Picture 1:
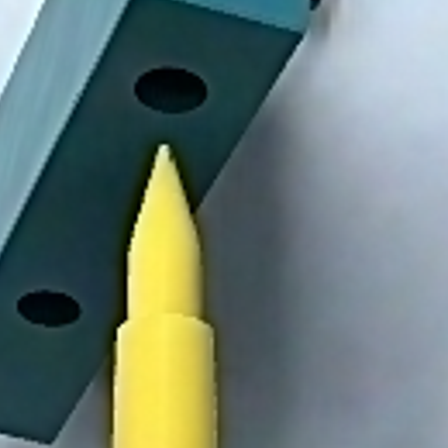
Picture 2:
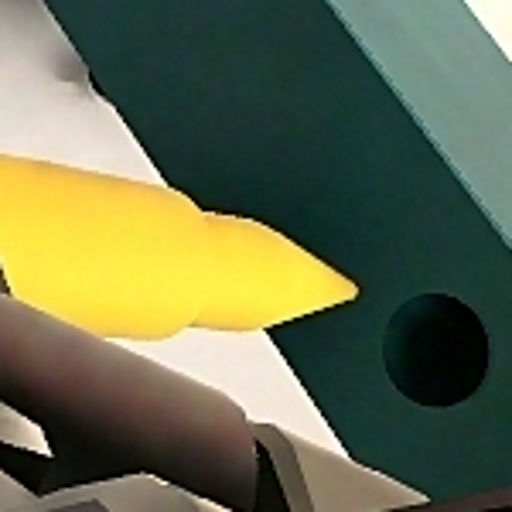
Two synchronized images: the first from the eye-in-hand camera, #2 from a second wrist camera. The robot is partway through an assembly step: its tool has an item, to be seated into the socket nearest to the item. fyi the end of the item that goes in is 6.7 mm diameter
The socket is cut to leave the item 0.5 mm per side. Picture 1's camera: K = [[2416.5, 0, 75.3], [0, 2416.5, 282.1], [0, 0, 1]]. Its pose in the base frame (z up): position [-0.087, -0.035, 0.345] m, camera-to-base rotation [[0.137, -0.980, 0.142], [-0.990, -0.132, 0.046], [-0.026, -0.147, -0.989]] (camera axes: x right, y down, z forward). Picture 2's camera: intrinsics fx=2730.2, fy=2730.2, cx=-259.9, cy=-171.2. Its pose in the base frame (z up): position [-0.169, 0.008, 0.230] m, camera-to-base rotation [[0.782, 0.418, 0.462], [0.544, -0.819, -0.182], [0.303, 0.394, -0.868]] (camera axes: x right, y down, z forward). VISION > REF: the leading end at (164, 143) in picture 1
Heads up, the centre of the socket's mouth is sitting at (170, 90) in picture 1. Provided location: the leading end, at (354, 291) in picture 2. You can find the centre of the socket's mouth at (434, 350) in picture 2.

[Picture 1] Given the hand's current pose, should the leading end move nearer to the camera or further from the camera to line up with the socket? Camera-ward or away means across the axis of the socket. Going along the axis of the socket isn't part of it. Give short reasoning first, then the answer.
Picture 1: leading end at (164, 143), socket at (170, 90)
Picture 2: leading end at (354, 291), socket at (434, 350)
Let g be the gap along the axis, d the offset away from picture 1's camera, and s the offset to the right in picture 1
s ≈ -0.2 mm
In picture 1 it looks 5.7 mm out along the axis: 0.78 g + 0.62 d = 5.7
In picture 2 it looks -3.8 mm across the axis (down is positive): -0.59 d + 0.81 s = -3.8
Solving: g = 2.4 mm, d = 6.2 mm
=> Nearer
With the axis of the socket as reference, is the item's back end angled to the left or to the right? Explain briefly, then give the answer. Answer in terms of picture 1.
Leading end at (164, 143)
30 mm back along its center line: (165, 404)
If it were straight, that would be at (145, 381)
The difference has a component of 21.6 px to the right
At about 9.85 px/mm, that's 21.6 / 9.85 = 2.2 mm
Its back end leans asin(2.2 / 30) = 4° that way, so its leading end points to the left
=> Right
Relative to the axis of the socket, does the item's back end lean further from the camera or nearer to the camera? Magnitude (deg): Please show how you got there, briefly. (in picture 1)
If it were straight, the item would be seen about 53° from end-on
It's seen about 63° from end-on
Its back end leans 63 - 53 = 10° further from the camera, so its leading end points nearer to the camera
=> 10 deg further
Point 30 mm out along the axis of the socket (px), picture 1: (151, 328)
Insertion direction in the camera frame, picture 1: [0.09, -0.83, 0.55]
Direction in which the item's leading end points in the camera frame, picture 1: [0.01, -0.92, 0.40]
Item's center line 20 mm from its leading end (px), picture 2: (172, 265)
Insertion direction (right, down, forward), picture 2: [0.60, 0.17, 0.78]
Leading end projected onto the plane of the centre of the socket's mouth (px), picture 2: (368, 292)
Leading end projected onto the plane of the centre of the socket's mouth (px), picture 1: (166, 126)
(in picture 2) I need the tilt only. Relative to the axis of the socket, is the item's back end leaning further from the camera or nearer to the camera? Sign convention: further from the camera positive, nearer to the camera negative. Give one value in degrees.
11
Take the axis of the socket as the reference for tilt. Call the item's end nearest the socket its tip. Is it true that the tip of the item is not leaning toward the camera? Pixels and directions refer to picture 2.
No
